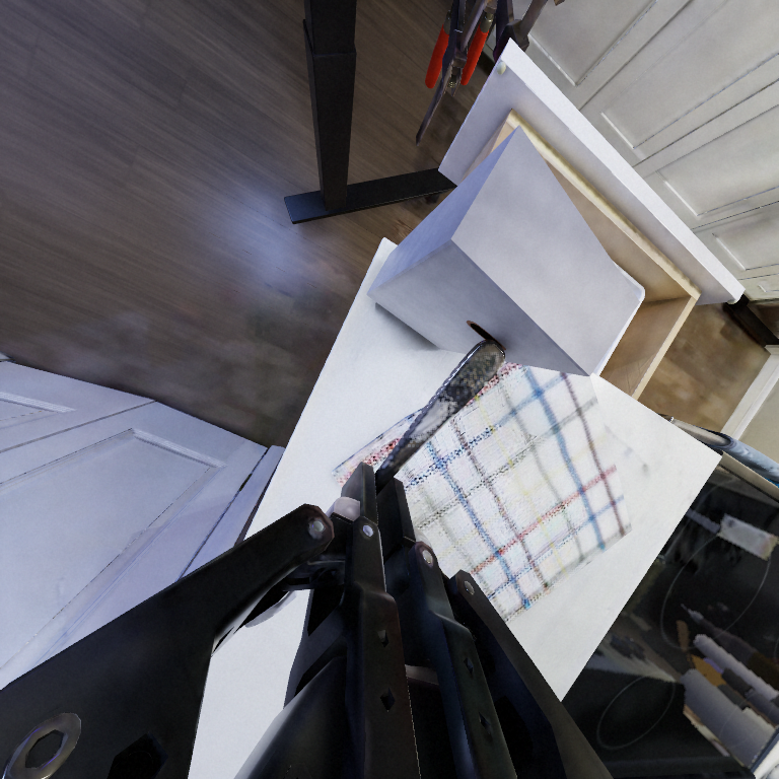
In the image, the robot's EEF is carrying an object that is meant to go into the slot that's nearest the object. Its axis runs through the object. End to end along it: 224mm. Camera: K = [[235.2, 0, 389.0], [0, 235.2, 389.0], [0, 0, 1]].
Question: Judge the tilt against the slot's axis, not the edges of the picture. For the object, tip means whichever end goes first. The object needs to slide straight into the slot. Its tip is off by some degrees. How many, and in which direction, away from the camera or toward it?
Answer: 4 degrees, toward the camera.

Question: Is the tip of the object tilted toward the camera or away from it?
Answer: toward

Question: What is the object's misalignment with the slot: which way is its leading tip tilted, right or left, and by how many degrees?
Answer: Right, 10 degrees

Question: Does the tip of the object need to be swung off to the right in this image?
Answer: No.

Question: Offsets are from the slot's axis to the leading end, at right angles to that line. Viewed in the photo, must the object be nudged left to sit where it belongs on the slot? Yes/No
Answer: Yes

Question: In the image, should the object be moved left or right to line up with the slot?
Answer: Left

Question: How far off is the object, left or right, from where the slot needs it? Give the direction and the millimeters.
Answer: 7.3 mm right
